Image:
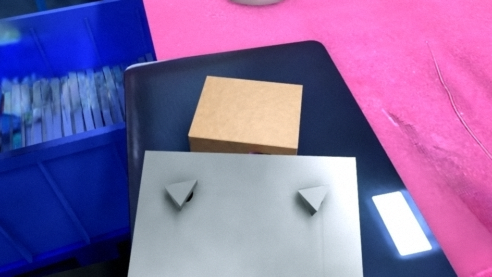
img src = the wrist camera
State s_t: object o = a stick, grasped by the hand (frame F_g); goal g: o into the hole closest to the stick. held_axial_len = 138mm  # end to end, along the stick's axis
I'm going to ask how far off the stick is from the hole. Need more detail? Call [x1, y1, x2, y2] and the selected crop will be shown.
[200, 90, 300, 190]
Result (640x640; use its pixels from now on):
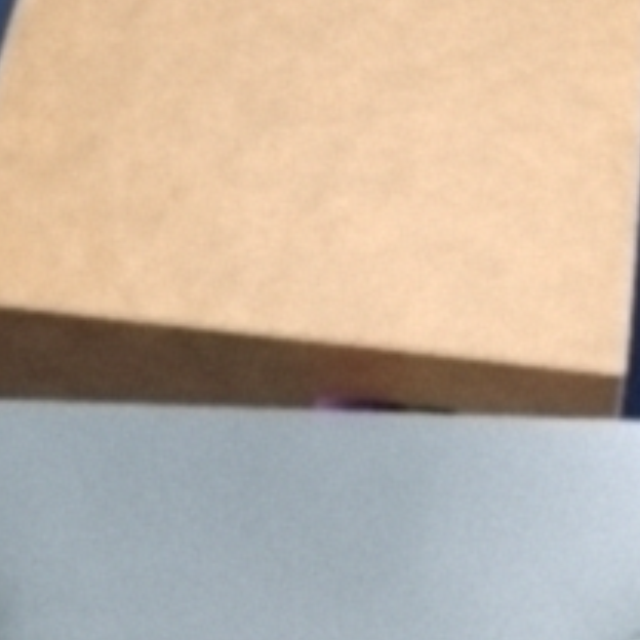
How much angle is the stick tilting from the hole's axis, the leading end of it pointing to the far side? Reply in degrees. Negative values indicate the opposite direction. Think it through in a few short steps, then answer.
If it were straight, the stick would be seen about 51° from end-on
It's seen about 41° from end-on
Its rear end leans 51 - 41 = 10° to the near side, so its leading end points to the far side
Final answer: 10
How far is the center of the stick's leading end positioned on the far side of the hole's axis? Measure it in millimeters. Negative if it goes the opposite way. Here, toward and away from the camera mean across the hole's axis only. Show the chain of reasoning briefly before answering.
Leading end at (353, 403), hole at (414, 440)
Gap along the axis ≈ 0.5 mm
Pushed straight in, it lands at (354, 398)
Its miss has a component of 31.2 px to the near side
Scale that way ≈ 7.44 px/mm
Offset = 31.2 / 7.44 = 4.2 mm
Final answer: -4.2
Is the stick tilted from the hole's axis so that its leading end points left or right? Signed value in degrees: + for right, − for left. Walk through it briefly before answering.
Leading end at (353, 403)
10 mm back along its center line: (350, 484)
If it were straight, that would be at (337, 497)
The difference has a component of 10.9 px right
At about 12.31 px/mm, that's 10.9 / 12.31 = 0.9 mm
Its rear end leans asin(0.9 / 10) = 5° that way, so its leading end points left
Final answer: -5
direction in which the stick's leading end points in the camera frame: [0.04, -0.63, 0.77]
